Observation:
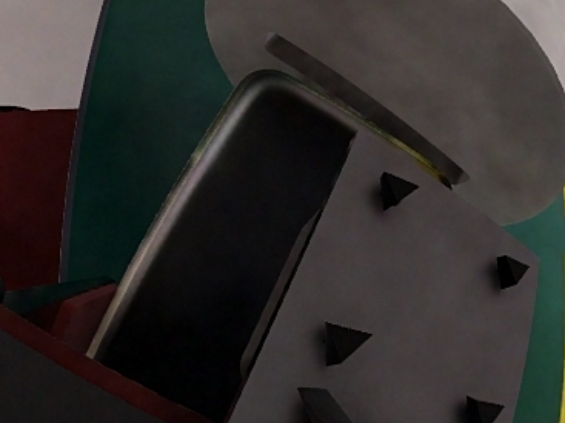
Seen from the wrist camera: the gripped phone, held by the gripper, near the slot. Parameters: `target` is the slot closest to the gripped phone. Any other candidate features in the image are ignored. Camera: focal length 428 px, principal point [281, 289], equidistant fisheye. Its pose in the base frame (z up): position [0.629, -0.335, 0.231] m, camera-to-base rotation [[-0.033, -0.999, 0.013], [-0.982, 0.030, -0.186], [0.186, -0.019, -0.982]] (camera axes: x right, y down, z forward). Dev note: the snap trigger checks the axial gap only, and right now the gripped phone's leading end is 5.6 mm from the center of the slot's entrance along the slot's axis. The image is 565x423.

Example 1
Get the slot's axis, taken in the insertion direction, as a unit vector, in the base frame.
[0.82, -0.57, 0.00]
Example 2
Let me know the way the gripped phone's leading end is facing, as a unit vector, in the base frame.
[0.87, -0.49, -0.03]
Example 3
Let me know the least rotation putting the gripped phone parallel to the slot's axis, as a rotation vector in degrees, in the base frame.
[-1, -1, -5]
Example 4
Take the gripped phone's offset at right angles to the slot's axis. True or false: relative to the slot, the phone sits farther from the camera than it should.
True
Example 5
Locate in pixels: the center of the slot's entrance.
[369, 108]
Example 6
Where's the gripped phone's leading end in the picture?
[361, 123]
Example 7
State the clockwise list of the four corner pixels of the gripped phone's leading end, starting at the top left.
[273, 63], [451, 174], [436, 181], [267, 78]
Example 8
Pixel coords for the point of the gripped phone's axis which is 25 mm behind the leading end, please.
[332, 180]
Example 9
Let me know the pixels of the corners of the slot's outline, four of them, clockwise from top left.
[269, 29], [473, 178], [453, 186], [263, 49]
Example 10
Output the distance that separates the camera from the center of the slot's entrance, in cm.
15.3 cm
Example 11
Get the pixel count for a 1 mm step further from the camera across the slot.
1.5
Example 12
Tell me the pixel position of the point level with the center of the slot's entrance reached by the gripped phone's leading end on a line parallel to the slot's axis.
[368, 112]
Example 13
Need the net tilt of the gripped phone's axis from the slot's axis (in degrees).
5
